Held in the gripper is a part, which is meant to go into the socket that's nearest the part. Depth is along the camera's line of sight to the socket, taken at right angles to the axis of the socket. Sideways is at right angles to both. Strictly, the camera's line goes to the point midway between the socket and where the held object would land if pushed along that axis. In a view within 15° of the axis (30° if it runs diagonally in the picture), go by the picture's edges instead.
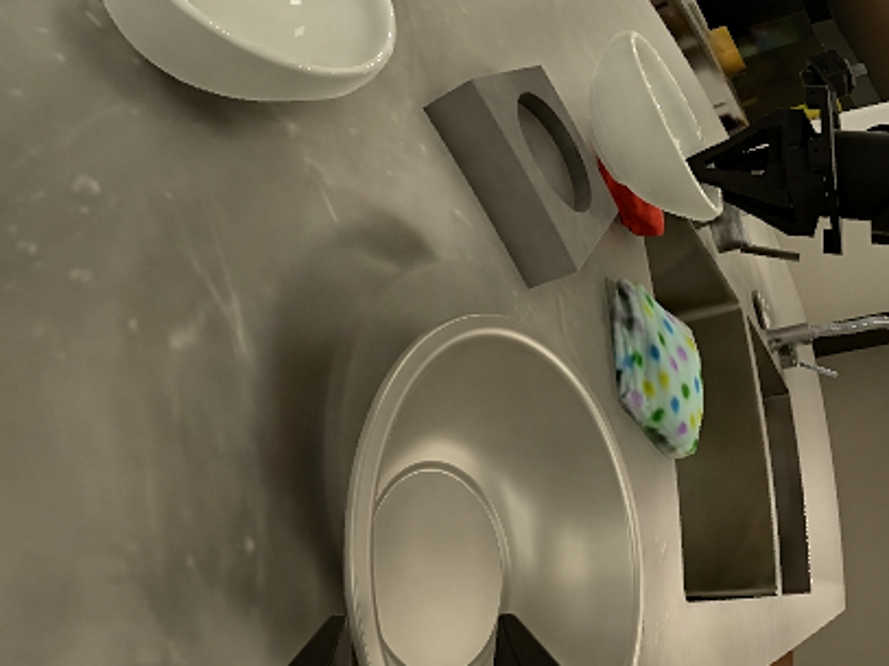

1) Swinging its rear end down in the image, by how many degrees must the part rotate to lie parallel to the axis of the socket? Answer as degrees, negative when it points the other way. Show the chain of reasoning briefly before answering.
Leading end at (607, 149)
50 mm back along its center line: (680, 120)
If it were straight, that would be at (681, 121)
The difference has a component of 1.3 px up in the image
At about 1.68 px/mm, that's 1.3 / 1.68 = 0.8 mm
Its rear end leans asin(0.8 / 50) = 1° that way, so its leading end points down in the image
Final answer: 1
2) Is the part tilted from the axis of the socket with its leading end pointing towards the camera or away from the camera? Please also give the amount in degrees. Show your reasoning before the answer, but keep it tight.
If it were straight, the part would be seen about 75° from end-on
It's seen about 74° from end-on
Its rear end leans 75 - 74 = 1° towards the camera, so its leading end points away from the camera
Final answer: 1° away
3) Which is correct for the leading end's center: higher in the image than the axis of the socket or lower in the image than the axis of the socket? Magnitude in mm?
11.2 mm lower
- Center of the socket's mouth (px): (556, 151)
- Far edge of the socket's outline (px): (575, 144)
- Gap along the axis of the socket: 24.6 mm
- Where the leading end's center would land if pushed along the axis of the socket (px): (572, 163)
